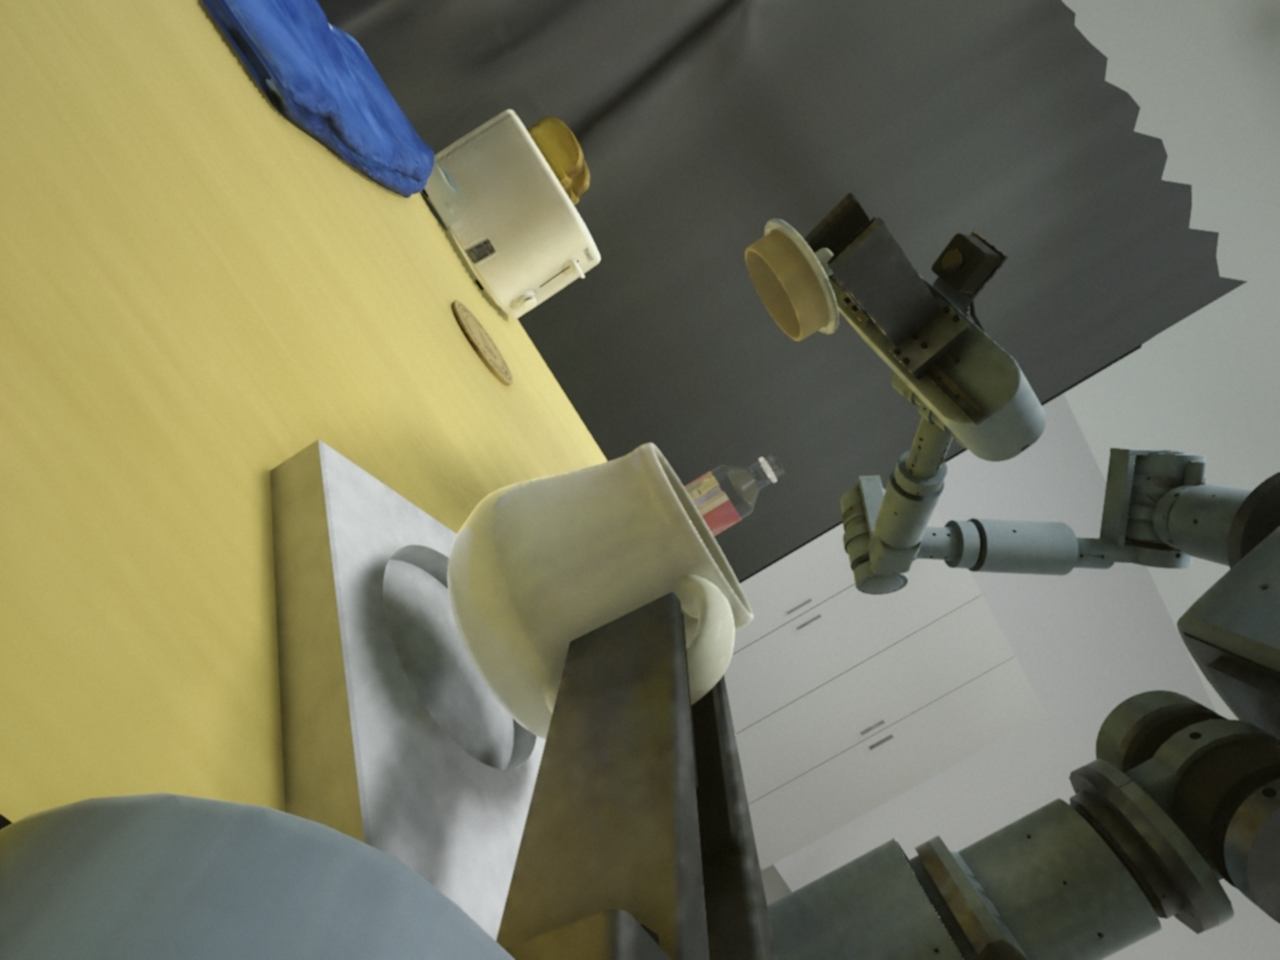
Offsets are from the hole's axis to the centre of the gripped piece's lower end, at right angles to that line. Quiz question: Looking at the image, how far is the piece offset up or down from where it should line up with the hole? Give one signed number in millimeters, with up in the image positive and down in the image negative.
-4 mm
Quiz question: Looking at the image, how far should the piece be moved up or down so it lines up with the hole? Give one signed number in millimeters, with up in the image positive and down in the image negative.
+4 mm
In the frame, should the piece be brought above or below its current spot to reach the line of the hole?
Above
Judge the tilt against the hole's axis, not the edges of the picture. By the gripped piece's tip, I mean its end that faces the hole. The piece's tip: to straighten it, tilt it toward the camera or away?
Toward, by 2°.
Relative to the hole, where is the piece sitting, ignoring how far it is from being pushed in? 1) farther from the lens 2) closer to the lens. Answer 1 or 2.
2
